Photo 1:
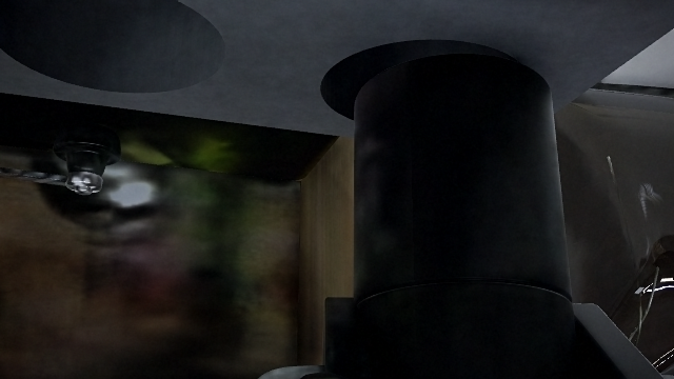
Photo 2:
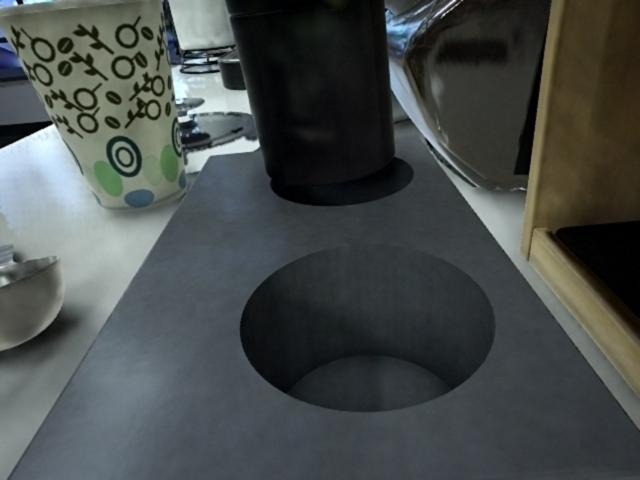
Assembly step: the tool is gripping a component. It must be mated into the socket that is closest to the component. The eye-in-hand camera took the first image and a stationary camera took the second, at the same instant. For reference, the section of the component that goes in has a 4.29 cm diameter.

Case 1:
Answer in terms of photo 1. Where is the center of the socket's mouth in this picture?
(423, 90)
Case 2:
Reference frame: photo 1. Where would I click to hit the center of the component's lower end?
(451, 103)
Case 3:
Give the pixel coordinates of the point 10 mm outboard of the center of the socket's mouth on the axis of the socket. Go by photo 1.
(424, 131)
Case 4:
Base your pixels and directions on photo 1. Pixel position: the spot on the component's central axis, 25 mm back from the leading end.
(456, 209)
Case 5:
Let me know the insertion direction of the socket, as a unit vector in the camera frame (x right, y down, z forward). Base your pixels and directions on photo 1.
[0.01, -0.95, 0.32]
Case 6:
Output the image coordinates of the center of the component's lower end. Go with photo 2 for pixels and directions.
(329, 159)
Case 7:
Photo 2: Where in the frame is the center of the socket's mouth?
(341, 175)
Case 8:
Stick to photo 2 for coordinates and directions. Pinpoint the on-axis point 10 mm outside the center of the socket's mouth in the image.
(338, 145)
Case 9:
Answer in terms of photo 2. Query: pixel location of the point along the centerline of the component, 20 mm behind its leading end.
(320, 97)
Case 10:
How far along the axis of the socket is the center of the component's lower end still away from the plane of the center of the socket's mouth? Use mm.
3.9 mm
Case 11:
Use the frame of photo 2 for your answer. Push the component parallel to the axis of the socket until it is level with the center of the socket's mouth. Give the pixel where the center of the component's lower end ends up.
(330, 170)
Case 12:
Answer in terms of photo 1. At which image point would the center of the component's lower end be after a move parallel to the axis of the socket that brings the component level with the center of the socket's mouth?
(450, 87)
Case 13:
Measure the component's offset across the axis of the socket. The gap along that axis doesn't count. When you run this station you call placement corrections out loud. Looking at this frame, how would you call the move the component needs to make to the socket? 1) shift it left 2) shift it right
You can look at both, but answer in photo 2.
2
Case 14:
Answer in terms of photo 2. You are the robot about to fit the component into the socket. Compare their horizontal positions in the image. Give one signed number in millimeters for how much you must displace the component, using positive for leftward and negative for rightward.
-3.2 mm
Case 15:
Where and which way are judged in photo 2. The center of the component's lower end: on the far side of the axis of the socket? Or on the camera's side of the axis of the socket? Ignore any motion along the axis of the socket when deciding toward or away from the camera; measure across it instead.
far side
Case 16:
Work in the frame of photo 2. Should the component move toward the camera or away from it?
toward
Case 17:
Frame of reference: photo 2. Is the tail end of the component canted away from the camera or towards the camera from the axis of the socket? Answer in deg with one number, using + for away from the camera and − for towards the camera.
-1
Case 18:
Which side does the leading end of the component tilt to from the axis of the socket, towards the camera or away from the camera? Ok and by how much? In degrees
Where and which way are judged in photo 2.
1° away
